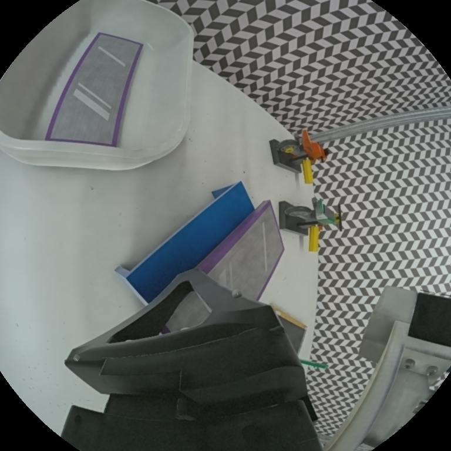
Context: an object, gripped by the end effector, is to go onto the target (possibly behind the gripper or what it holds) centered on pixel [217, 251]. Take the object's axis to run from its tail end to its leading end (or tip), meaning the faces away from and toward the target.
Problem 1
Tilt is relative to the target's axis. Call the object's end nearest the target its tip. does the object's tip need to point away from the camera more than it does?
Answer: yes
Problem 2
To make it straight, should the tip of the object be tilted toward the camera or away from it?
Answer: The tip should be tilted 8° away from the camera.
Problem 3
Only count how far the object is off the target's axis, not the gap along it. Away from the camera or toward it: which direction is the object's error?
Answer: Away from the camera.
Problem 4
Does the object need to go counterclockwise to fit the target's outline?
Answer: Yes
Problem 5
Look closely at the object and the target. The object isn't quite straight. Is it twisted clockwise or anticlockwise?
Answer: clockwise
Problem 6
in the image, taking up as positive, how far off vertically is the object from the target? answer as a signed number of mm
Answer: -16.5 mm
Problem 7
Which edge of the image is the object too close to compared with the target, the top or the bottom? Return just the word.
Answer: bottom
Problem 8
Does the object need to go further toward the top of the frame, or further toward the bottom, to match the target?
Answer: Further toward the top
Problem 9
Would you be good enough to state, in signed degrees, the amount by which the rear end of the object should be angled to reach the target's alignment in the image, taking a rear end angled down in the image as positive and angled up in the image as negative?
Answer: +3°
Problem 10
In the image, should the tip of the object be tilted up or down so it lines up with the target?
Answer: up
